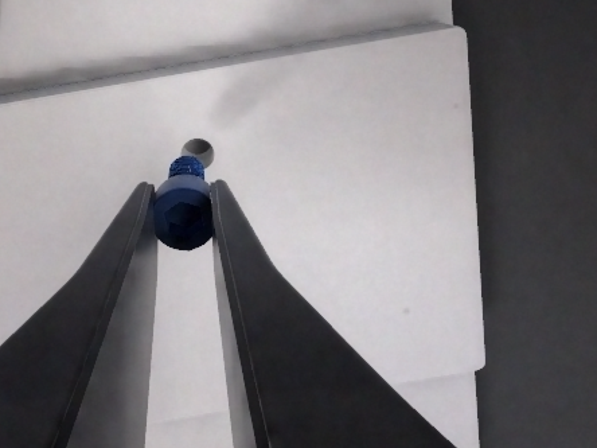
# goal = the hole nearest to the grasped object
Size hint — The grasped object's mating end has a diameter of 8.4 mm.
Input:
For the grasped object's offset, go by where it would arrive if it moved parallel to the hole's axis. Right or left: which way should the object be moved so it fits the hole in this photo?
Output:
right
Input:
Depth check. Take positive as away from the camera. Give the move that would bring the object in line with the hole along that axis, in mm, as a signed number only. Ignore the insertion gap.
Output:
+2
